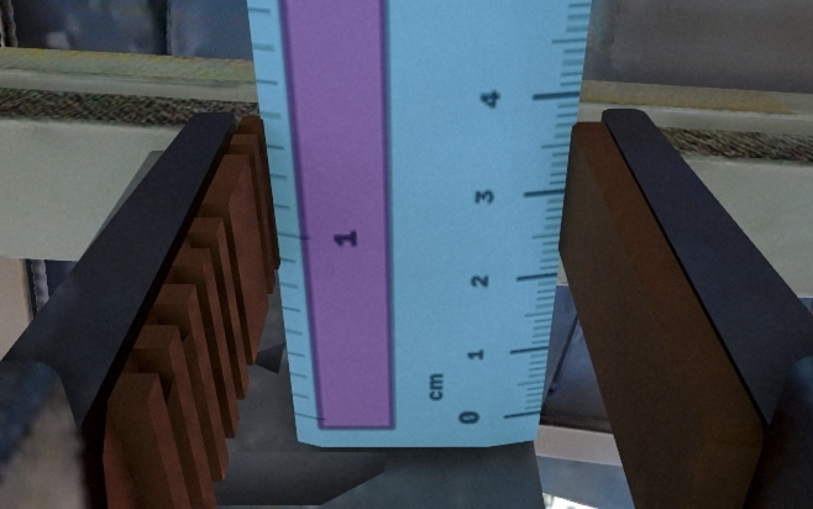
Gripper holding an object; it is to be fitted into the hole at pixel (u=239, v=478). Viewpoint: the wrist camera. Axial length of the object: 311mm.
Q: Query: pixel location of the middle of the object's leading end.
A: [417, 440]
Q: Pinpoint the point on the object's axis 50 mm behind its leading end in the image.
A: [419, 39]
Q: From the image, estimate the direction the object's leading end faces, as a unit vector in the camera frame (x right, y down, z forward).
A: [0.00, 0.85, 0.52]
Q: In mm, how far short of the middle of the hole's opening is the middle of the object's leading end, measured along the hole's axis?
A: 3.4 mm
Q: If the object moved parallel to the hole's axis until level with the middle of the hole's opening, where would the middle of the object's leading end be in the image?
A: [417, 460]
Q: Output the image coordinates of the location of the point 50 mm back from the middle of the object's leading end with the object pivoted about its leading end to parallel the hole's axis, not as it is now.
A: [417, 39]
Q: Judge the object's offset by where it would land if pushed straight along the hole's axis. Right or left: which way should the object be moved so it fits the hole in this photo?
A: left
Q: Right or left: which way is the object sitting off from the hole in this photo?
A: right
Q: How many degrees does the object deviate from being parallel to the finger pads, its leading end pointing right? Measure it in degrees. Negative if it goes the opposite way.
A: 0
